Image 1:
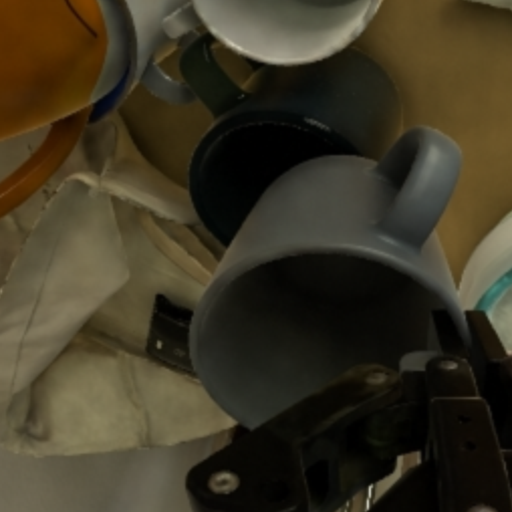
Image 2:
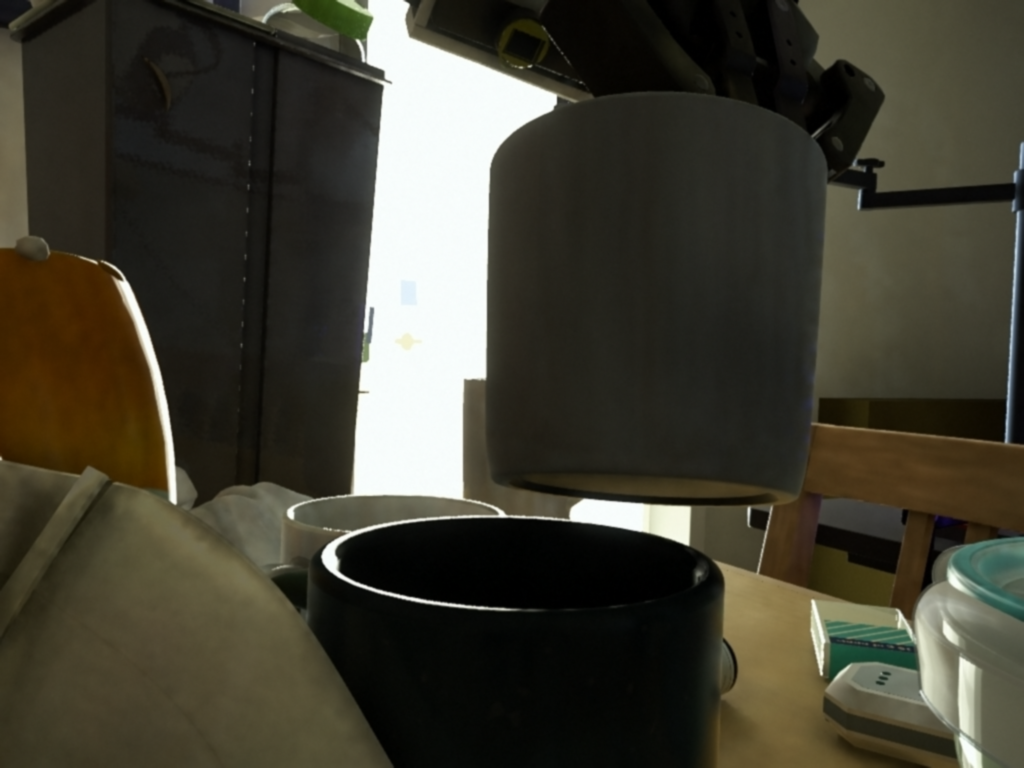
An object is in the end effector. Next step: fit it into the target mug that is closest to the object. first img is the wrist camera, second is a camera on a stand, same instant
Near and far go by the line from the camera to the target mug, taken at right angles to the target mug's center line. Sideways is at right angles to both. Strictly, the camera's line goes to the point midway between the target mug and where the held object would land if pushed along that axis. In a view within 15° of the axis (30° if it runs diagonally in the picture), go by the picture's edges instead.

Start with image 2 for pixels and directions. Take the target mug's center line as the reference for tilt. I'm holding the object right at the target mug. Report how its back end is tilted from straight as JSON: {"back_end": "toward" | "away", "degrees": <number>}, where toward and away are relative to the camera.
{"back_end": "away", "degrees": 14}
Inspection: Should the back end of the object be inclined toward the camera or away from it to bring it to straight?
The back end should be inclined 14° toward the camera.
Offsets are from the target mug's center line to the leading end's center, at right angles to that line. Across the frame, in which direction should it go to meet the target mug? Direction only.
left
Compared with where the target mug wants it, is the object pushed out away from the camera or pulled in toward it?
Pushed out
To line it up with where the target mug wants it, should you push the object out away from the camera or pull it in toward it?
Pull in
